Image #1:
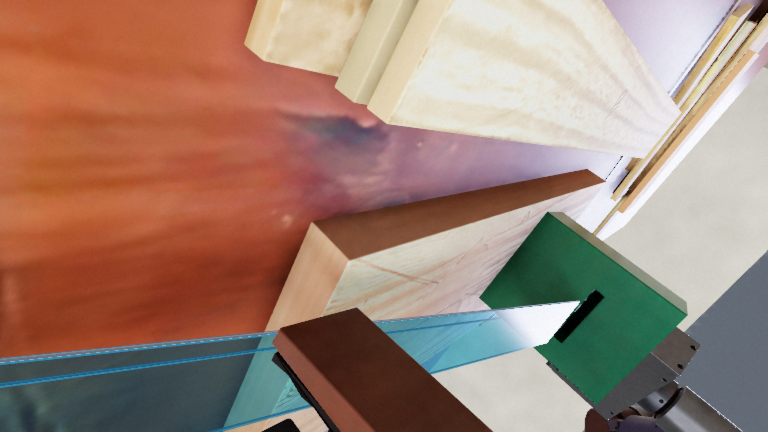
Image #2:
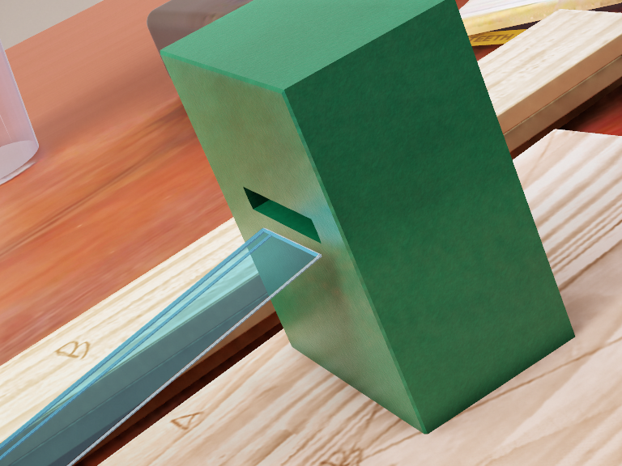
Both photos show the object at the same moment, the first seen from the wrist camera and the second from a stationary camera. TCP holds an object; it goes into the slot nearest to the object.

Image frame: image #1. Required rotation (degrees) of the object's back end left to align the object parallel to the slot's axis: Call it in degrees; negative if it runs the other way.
-7.5
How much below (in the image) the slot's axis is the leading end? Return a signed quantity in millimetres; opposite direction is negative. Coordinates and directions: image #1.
4
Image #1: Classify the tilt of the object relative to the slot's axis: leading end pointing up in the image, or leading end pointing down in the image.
Down
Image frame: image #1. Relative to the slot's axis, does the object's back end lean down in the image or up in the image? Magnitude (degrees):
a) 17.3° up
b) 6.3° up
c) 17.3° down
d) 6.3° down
b
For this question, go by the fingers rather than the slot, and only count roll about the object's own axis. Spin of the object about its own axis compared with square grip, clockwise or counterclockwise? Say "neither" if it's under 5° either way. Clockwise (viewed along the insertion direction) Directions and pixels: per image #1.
neither
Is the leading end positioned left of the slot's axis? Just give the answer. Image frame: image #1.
Yes
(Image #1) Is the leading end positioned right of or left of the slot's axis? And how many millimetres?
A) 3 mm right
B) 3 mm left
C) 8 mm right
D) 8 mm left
D
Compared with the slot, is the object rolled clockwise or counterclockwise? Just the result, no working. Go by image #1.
Counterclockwise
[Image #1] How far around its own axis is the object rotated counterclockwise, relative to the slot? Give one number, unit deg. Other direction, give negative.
2.9
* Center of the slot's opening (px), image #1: [577, 316]
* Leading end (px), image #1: [562, 322]
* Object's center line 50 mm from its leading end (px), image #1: [529, 328]
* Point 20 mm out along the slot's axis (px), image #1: [571, 323]
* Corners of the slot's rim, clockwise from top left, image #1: [594, 288], [604, 296], [561, 343], [552, 335]
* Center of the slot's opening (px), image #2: [280, 213]
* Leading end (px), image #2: [292, 240]
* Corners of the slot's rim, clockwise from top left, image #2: [242, 186], [311, 219], [322, 244], [252, 209]
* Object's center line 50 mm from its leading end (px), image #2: [126, 378]
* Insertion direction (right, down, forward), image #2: [0.82, -0.49, 0.29]
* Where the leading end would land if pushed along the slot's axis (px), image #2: [301, 235]
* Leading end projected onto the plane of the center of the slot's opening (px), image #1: [563, 321]
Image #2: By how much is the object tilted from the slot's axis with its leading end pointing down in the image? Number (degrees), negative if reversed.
-8.8
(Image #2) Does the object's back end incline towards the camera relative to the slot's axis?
No
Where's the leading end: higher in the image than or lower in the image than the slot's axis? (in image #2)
Lower
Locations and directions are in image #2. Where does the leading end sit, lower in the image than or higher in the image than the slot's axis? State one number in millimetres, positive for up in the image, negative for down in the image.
-7
